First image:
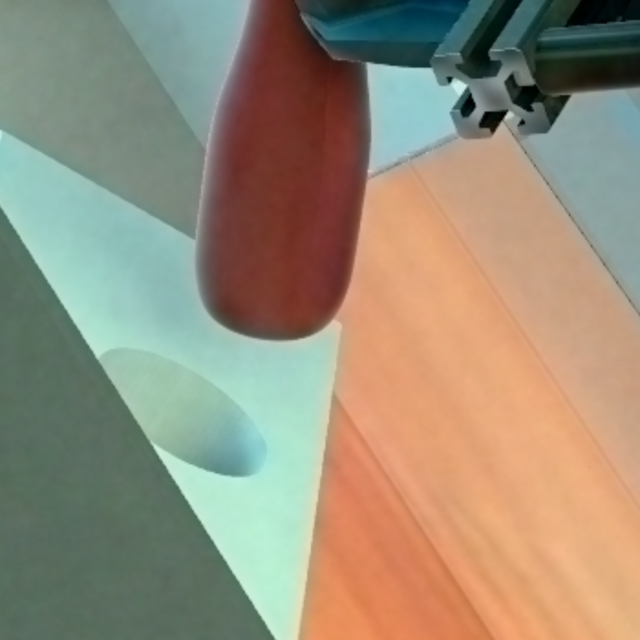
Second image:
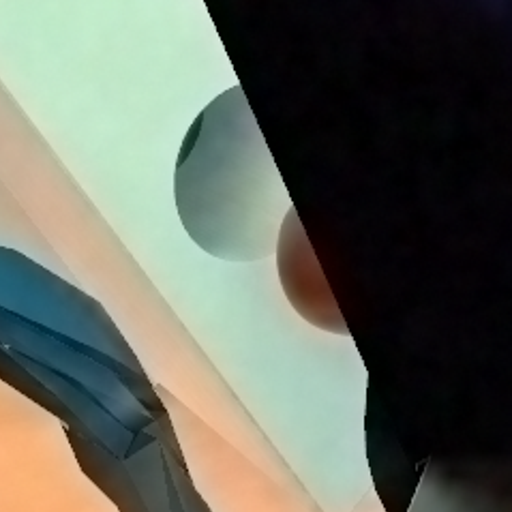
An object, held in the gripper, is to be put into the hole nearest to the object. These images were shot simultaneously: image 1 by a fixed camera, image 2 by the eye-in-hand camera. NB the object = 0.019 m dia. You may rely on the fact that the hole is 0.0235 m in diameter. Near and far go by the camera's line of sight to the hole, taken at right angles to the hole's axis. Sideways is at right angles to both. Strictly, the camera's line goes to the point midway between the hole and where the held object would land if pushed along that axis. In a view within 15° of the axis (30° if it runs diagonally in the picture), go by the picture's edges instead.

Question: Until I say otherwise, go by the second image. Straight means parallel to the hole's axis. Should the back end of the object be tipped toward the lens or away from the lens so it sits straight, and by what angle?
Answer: Toward the lens, 6°
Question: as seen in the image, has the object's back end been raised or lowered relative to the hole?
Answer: it's been raised.
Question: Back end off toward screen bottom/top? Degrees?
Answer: Toward screen top, 23°
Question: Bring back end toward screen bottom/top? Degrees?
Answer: Toward screen bottom, 23°
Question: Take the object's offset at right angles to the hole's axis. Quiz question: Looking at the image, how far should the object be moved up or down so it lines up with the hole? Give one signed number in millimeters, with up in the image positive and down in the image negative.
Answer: +6.1 mm
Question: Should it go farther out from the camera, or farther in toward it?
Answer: Farther in toward the camera, 6.0 mm.
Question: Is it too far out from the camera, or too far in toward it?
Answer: Too far out from the camera, 6.0 mm.
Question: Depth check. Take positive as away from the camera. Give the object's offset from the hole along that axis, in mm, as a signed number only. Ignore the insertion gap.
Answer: +6.0
